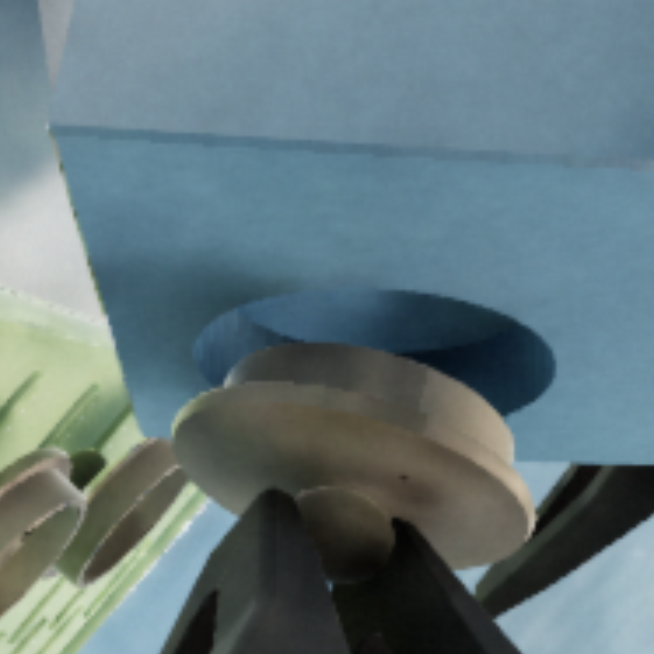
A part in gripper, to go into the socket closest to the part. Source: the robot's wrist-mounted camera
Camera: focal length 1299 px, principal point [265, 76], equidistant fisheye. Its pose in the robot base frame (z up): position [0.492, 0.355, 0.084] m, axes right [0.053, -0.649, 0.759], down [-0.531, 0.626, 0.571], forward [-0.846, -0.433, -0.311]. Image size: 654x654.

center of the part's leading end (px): [369, 419]
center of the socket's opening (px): [374, 370]
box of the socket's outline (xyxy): [193, 288, 556, 434]
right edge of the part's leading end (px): [514, 452]
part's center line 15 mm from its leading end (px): [337, 528]
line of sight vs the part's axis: 63.8 degrees
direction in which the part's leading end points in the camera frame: [0.29, -0.72, 0.63]
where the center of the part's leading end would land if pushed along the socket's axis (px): [372, 368]
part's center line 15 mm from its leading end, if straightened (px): [362, 536]
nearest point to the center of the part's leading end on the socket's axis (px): [371, 421]

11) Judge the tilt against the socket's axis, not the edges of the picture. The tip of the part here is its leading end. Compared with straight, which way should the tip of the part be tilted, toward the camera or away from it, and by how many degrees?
Toward the camera, 5.5°

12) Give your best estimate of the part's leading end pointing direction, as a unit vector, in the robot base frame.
[-0.14, -0.91, -0.39]

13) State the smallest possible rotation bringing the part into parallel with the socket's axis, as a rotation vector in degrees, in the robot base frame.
[12, -3, 3]

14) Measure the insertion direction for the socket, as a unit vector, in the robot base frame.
[-0.07, -0.82, -0.58]

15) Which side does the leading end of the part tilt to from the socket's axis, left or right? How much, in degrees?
11.5 degrees right

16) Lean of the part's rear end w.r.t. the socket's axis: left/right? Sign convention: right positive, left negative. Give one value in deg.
-11.5

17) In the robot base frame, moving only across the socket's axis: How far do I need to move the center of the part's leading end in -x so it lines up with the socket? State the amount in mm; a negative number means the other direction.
0.4
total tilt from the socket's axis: 12.7 degrees
